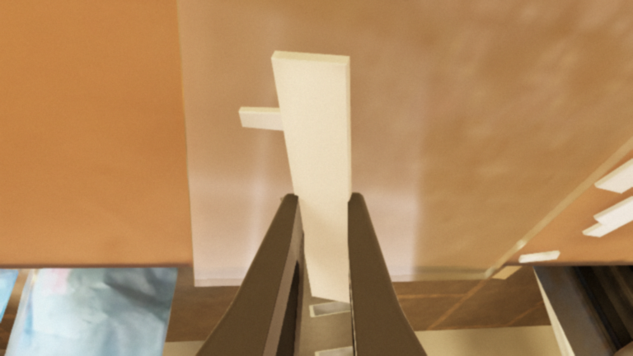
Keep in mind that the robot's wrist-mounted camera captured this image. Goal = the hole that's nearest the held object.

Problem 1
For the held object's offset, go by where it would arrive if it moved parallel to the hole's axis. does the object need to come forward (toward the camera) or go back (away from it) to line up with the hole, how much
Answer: forward, 2.8 mm

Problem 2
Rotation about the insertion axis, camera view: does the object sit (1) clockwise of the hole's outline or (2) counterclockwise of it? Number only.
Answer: 1

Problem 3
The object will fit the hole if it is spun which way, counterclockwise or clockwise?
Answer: counterclockwise

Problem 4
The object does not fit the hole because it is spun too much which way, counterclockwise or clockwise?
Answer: clockwise

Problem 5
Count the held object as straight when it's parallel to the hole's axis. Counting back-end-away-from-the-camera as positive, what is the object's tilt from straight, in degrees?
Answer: 5 degrees

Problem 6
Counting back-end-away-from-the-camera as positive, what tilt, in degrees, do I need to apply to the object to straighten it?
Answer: -5 degrees

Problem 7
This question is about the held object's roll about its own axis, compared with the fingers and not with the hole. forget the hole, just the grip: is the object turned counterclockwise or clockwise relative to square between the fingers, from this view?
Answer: clockwise

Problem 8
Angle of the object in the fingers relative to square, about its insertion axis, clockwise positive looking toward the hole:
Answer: +11°
